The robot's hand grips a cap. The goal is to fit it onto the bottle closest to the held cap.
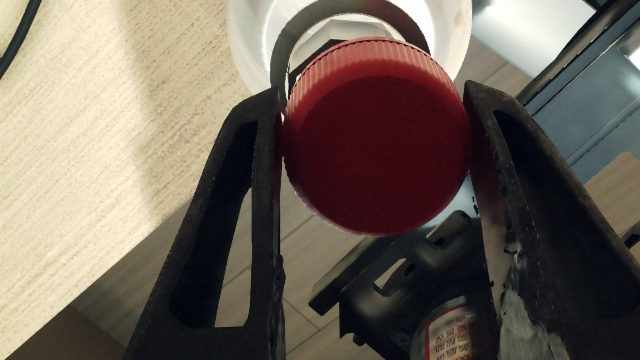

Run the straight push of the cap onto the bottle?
No. Swing the cap's tail end 4° away from the camera, pivoting on its leading end. Shift the cap 0.0034 m left and 0.0014 m towards the camera. Then guide it straight on.

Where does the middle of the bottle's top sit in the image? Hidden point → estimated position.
(352, 103)

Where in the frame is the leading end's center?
(372, 123)

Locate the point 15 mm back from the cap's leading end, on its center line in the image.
(377, 153)

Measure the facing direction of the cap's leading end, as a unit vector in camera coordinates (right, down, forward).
[0.01, -0.39, 0.92]

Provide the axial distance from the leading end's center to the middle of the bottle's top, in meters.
0.0067 m

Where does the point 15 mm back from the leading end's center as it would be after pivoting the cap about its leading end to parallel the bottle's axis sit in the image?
(376, 159)

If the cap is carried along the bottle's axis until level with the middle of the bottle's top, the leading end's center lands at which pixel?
(370, 109)

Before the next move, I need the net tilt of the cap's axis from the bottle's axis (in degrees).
5°
